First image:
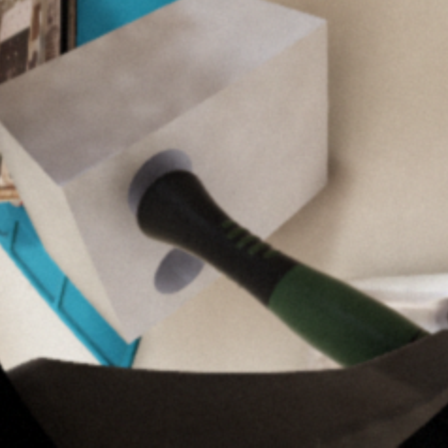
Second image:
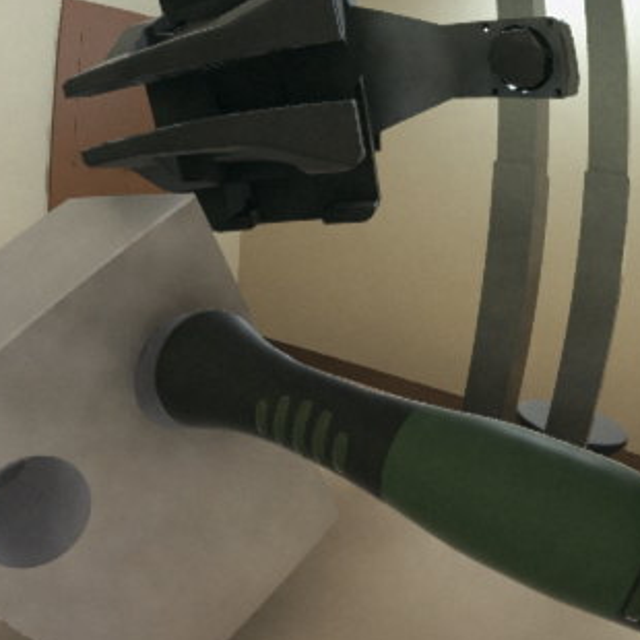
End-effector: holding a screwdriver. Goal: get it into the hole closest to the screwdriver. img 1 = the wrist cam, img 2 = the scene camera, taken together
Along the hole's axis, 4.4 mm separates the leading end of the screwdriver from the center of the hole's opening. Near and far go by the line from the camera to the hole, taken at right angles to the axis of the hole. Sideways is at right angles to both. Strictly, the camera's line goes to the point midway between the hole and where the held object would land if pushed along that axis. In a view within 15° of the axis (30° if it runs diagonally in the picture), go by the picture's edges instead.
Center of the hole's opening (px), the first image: [161, 185]
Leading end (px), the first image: [163, 199]
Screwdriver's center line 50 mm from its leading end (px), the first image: [343, 322]
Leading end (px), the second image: [196, 365]
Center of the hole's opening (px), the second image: [186, 373]
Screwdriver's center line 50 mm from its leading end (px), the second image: [521, 503]
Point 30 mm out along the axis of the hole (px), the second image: [331, 438]
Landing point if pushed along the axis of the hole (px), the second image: [180, 358]
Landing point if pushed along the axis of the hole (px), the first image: [151, 190]

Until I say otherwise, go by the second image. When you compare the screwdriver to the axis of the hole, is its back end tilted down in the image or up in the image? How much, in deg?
0 degrees

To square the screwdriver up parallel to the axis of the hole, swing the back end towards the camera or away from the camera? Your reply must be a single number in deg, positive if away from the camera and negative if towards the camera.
-1

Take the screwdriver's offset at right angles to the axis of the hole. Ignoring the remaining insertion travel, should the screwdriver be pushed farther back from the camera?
Yes.

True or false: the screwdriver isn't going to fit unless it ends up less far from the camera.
False

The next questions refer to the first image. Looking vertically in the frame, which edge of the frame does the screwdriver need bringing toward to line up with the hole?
The top edge

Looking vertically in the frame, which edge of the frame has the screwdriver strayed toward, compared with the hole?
The bottom edge

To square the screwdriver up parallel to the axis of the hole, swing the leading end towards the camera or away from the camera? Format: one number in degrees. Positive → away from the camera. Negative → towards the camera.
0
